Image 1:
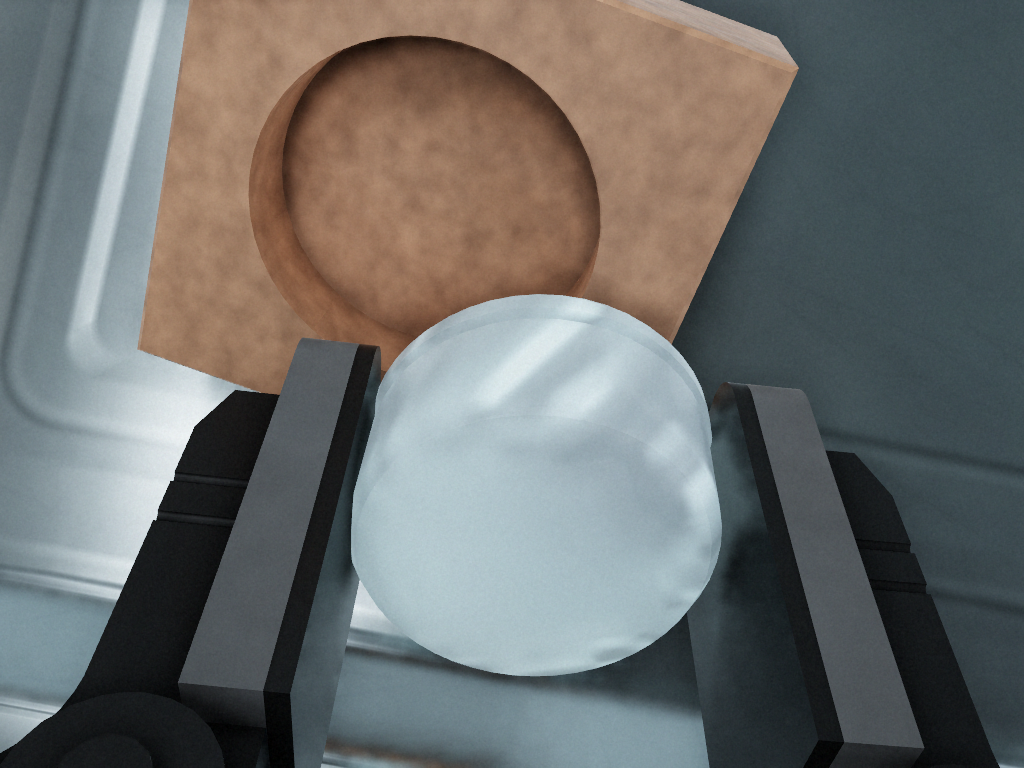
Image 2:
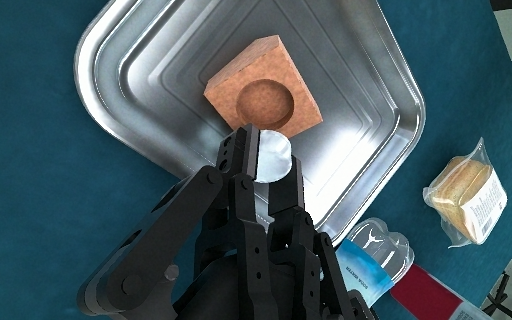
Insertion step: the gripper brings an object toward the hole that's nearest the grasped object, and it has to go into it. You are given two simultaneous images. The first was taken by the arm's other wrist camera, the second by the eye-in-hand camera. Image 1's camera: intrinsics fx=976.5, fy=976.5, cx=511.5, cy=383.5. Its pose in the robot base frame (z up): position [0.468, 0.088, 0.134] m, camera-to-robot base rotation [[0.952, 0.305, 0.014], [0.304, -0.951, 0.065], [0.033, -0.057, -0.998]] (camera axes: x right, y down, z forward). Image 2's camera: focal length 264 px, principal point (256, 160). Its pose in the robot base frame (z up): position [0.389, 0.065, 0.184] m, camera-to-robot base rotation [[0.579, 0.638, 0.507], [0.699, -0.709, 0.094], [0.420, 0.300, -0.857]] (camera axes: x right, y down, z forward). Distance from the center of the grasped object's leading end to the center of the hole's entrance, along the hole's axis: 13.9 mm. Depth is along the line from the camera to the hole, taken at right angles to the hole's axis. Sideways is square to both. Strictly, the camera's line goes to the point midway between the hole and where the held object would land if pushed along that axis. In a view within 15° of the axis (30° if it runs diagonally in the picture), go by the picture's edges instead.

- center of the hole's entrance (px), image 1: (421, 221)
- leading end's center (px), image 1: (538, 436)
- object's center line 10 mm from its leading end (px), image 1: (539, 505)
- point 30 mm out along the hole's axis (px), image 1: (335, 346)
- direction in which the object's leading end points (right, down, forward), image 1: [0.02, -0.56, 0.83]
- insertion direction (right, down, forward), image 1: [0.13, -0.46, 0.88]
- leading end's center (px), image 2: (265, 148)
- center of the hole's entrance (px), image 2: (264, 107)
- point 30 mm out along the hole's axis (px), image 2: (265, 134)
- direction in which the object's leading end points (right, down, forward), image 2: [0.00, -0.75, 0.66]
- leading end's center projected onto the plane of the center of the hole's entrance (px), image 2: (265, 135)
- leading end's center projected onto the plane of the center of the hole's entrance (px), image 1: (552, 371)
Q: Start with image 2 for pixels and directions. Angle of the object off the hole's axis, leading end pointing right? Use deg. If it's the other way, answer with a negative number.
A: -1
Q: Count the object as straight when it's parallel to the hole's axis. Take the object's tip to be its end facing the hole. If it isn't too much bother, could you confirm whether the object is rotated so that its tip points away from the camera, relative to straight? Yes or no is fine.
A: No
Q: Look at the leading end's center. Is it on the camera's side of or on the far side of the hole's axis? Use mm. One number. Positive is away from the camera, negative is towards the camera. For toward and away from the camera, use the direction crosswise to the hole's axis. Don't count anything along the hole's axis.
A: 21.4
